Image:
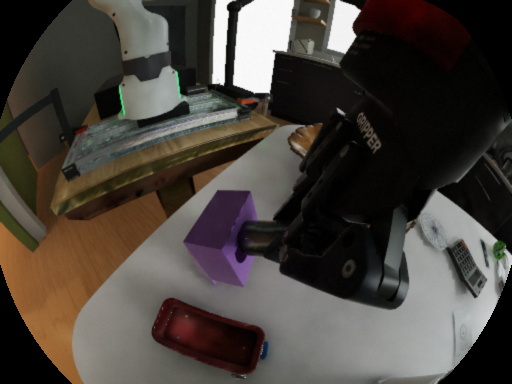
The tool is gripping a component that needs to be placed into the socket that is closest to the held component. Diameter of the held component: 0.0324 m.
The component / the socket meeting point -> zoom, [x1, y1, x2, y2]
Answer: [210, 180, 310, 280]
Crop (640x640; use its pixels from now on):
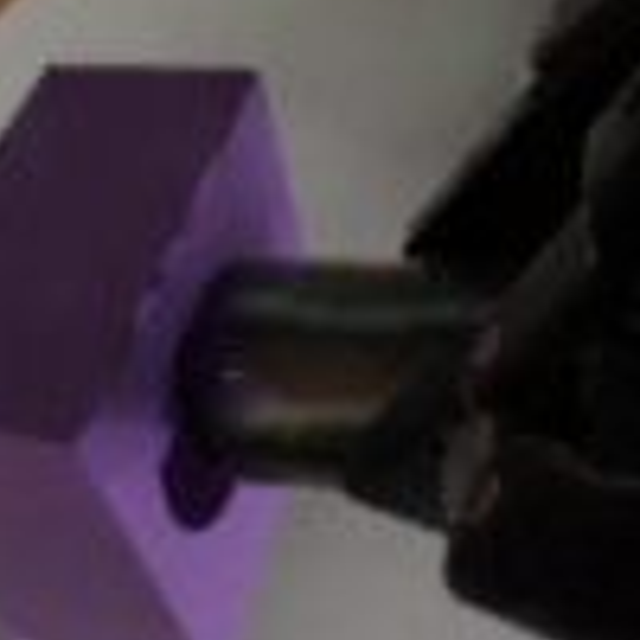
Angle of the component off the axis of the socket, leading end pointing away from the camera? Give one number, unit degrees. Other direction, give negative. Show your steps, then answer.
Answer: If it were straight, the component would be seen about 69° from end-on
It's seen about 62° from end-on
Its tail end leans 69 - 62 = 7° toward the camera, so its leading end points away from the camera
So: 7
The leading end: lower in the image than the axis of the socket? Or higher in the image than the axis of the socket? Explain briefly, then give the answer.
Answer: Leading end at [238, 369], socket at [211, 415]
Gap along the axis ≈ 2.7 mm
Pushed straight in, it lands at [221, 367]
Its miss has a component of 49.1 px up in the image
Scale that way ≈ 6.92 px/mm
Offset = 49.1 / 6.92 = 7.1 mm
So: higher
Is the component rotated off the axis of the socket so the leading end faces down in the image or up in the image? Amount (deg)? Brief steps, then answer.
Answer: Leading end at [238, 369]
20 mm back along its center line: [368, 377]
If it were straight, that would be at [373, 383]
The difference has a component of 5.2 px up in the image
At about 7.24 px/mm, that's 5.2 / 7.24 = 0.7 mm
Its tail end leans asin(0.7 / 20) = 2° that way, so its leading end points down in the image
So: down, 2 degrees
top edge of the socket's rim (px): [225, 297]
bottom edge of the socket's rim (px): [197, 532]
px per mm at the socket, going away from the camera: 2.7
